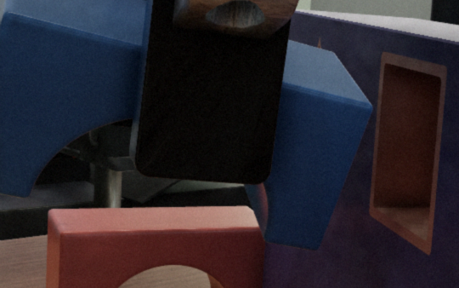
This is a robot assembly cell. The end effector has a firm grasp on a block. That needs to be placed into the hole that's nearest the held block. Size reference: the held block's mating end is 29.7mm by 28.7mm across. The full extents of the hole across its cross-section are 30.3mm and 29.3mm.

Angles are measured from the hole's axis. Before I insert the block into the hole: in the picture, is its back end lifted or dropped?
Lifted
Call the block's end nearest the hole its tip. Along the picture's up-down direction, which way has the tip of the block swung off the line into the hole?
Downward
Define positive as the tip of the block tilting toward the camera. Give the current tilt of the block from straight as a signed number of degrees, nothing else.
-3
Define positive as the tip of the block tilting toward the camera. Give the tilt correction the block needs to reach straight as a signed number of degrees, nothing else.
3
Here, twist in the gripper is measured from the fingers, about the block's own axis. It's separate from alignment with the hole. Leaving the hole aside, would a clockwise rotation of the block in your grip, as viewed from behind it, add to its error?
Yes
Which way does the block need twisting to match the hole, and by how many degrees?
Counterclockwise, 15°
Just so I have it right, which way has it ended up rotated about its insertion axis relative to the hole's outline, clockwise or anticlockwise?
Clockwise
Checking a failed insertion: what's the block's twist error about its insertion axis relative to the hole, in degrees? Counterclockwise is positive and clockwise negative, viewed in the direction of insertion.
-15°
